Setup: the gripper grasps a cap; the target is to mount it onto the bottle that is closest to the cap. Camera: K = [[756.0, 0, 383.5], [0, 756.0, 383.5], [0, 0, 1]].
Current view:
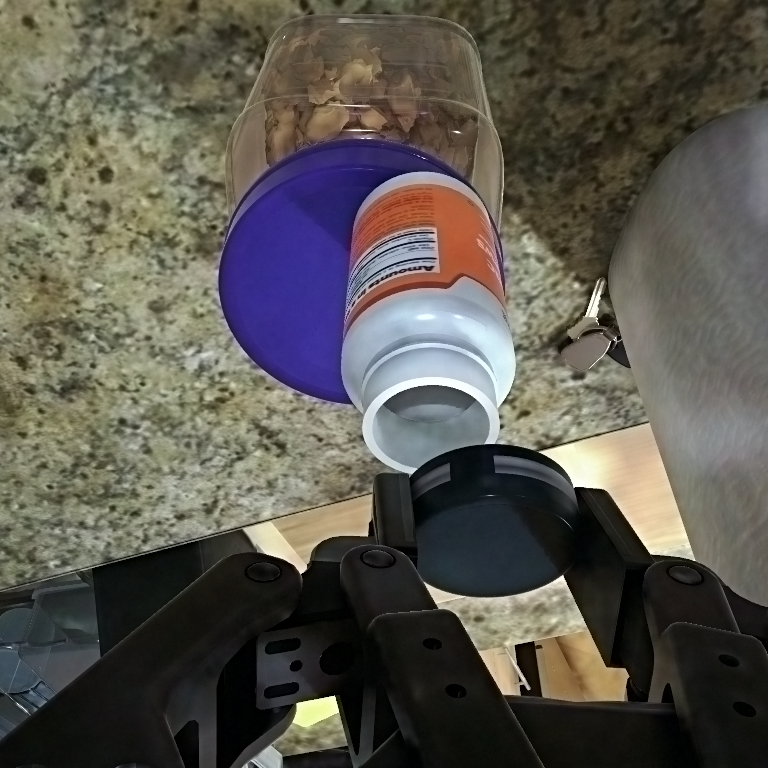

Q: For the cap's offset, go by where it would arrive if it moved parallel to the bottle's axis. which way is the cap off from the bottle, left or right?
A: right

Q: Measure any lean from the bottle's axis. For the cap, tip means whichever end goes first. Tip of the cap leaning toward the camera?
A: Yes

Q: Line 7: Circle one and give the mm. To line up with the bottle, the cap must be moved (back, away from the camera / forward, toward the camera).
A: Back, away from the camera, 7.0 mm

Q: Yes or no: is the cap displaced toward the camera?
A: Yes

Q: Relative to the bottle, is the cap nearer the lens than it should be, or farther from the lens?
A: Nearer
